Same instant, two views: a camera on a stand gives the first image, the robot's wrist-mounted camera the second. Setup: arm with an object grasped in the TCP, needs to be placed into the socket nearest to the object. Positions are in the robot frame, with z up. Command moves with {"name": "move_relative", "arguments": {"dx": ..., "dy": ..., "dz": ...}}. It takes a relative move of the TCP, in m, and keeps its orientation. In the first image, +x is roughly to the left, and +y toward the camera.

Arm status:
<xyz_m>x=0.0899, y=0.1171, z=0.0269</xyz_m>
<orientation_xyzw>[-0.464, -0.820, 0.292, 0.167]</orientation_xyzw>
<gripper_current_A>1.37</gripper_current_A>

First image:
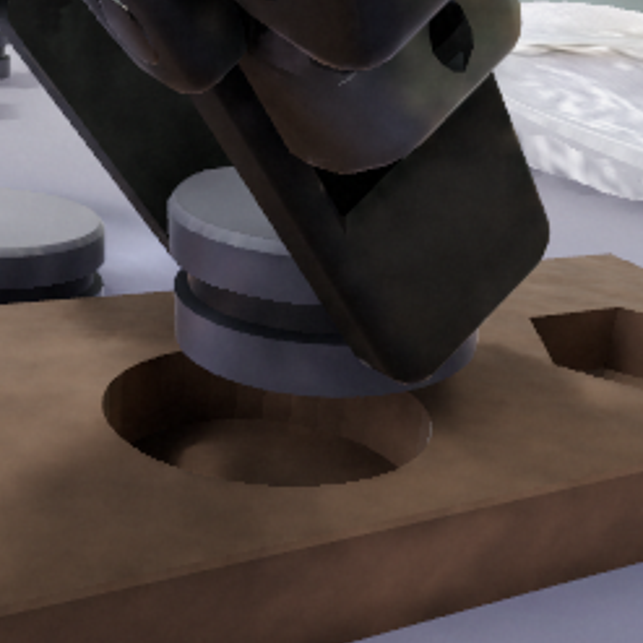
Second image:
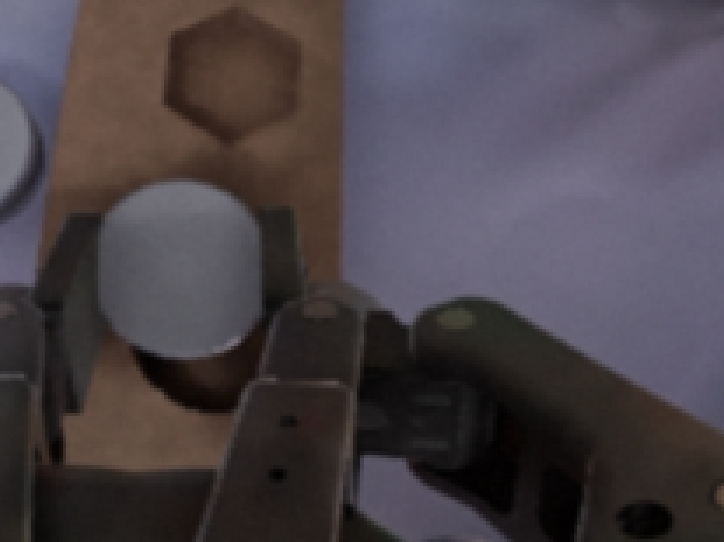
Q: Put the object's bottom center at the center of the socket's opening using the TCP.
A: {"name": "move_relative", "arguments": {"dx": 0.0065, "dy": 0.0094, "dz": -0.0044}}
